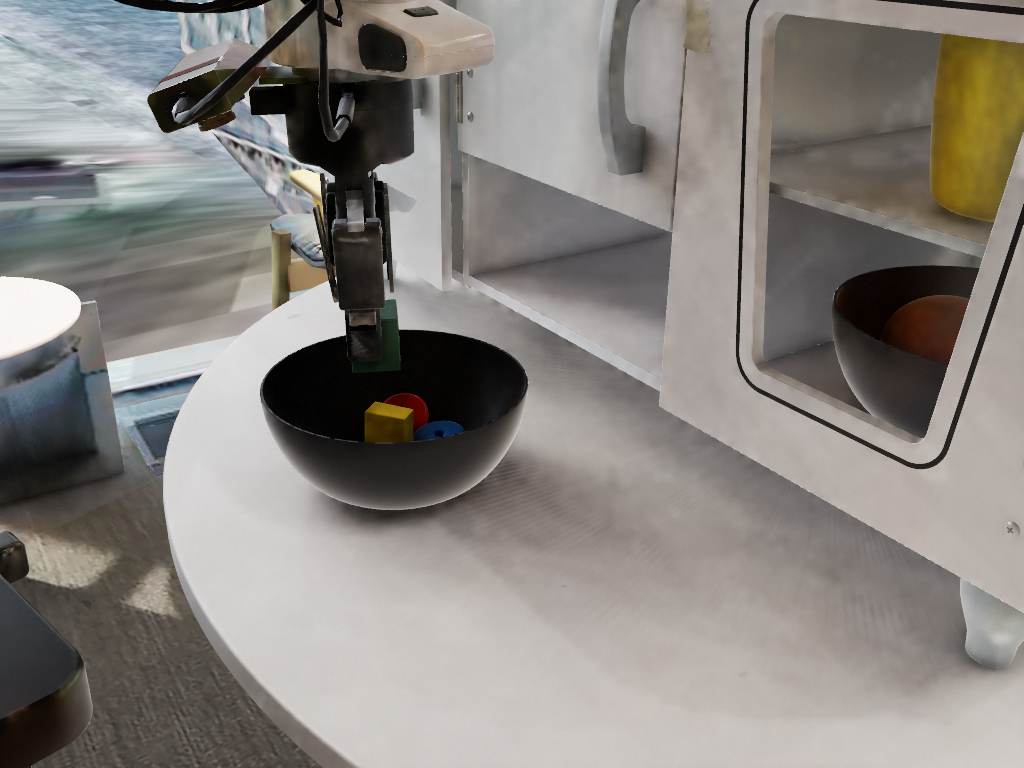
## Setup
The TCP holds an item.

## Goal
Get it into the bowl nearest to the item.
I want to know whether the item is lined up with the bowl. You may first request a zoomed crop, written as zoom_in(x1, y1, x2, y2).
zoom_in(90, 170, 590, 670)
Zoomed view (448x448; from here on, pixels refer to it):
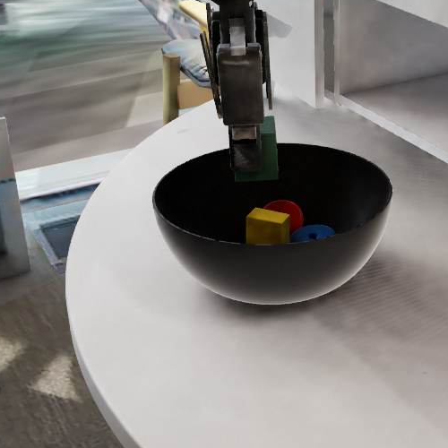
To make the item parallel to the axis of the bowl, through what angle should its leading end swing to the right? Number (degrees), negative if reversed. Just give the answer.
-1
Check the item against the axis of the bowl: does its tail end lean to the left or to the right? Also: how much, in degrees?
left, 1 degree
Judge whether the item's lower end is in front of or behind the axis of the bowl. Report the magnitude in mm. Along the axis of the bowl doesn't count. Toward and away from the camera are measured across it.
behind, 18.9 mm
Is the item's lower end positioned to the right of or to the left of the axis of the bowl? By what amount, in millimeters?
left, 12.0 mm
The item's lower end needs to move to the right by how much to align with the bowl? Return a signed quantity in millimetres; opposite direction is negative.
12.0
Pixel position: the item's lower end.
[256, 170]
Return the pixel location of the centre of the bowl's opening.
[273, 188]
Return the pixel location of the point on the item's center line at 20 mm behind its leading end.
[254, 145]
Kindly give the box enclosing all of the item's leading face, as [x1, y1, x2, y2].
[235, 159, 278, 182]
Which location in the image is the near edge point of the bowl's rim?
[277, 243]
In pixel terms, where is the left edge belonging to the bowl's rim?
[155, 193]
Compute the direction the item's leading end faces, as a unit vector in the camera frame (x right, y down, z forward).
[0.00, 0.91, 0.42]
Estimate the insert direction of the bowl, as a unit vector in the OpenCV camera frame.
[-0.01, 0.90, 0.43]
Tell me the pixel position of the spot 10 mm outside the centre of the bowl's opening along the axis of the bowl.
[273, 175]
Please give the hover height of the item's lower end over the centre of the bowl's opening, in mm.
5.8 mm
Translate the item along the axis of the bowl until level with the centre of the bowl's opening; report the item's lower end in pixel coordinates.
[256, 178]
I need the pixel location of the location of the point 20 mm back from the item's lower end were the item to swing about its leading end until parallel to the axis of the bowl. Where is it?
[255, 145]
